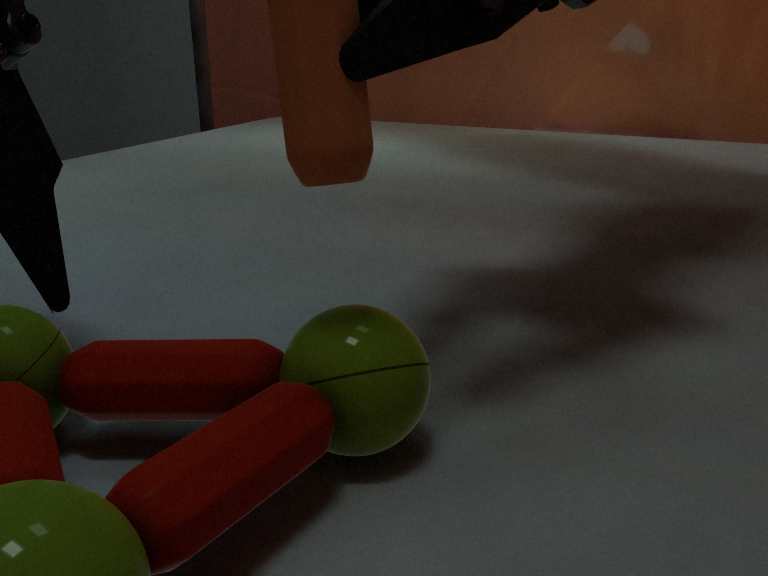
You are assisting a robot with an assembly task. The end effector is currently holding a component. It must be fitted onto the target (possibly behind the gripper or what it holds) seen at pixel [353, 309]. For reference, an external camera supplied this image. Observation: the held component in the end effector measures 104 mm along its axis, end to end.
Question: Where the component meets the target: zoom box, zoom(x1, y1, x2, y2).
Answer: zoom(140, 90, 510, 460)
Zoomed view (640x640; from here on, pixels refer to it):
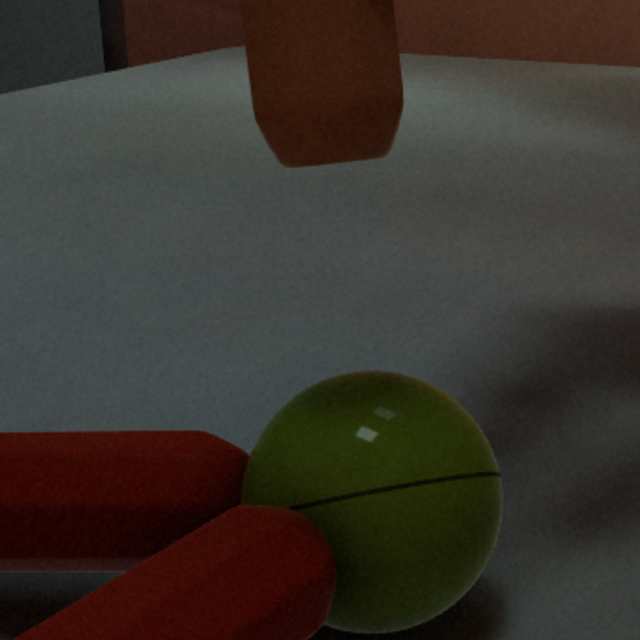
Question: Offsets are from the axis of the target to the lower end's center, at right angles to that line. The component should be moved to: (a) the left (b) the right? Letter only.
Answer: b
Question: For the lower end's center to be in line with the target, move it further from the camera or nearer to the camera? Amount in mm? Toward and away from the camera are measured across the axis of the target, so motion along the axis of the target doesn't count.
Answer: 8 mm further
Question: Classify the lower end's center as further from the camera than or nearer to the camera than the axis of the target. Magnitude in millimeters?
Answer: 8 mm nearer
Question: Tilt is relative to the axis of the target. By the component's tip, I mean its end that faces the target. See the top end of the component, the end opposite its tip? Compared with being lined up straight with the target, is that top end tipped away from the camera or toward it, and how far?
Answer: Away from the camera, 12 degrees.
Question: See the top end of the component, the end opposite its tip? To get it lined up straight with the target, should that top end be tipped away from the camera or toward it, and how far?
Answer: Toward the camera, 12 degrees.
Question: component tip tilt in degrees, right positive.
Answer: 5
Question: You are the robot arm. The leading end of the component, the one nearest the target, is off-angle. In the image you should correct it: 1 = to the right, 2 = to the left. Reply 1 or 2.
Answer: 2
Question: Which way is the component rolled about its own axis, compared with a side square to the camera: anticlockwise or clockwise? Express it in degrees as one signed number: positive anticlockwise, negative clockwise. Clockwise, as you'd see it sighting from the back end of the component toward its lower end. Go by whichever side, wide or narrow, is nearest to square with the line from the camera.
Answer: 0
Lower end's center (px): (361,380)
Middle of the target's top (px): (368,379)
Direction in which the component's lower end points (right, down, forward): [0.11, 0.98, 0.14]
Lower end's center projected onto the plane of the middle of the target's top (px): (361,404)
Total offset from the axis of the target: 8 mm
